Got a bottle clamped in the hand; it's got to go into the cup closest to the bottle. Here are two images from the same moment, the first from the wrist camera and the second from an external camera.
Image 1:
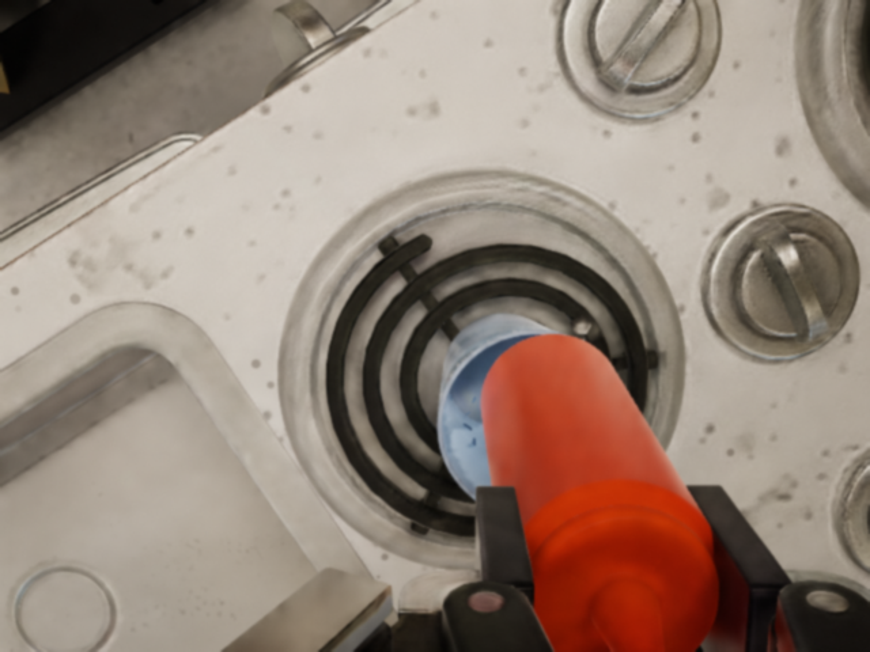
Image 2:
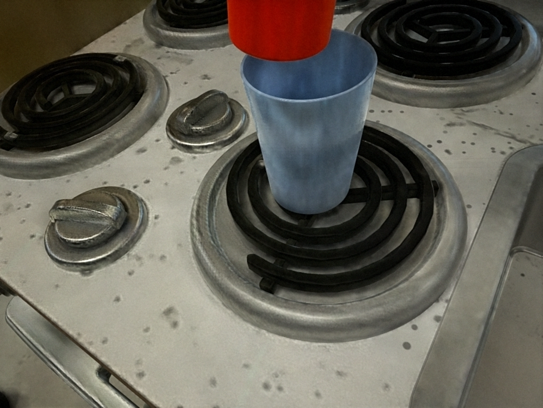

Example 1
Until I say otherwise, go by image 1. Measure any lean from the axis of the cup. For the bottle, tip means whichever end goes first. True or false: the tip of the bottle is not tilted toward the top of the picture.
False
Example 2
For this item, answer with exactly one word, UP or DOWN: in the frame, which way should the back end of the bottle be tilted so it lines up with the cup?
UP
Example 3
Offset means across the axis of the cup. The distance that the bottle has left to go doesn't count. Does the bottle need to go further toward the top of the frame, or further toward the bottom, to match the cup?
Further toward the bottom
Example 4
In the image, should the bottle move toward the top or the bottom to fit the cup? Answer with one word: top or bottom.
bottom
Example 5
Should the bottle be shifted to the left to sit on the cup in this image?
Yes
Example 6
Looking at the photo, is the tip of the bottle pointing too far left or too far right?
It's pointing too far right.
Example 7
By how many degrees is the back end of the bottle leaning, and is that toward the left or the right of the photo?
3°, toward the left.
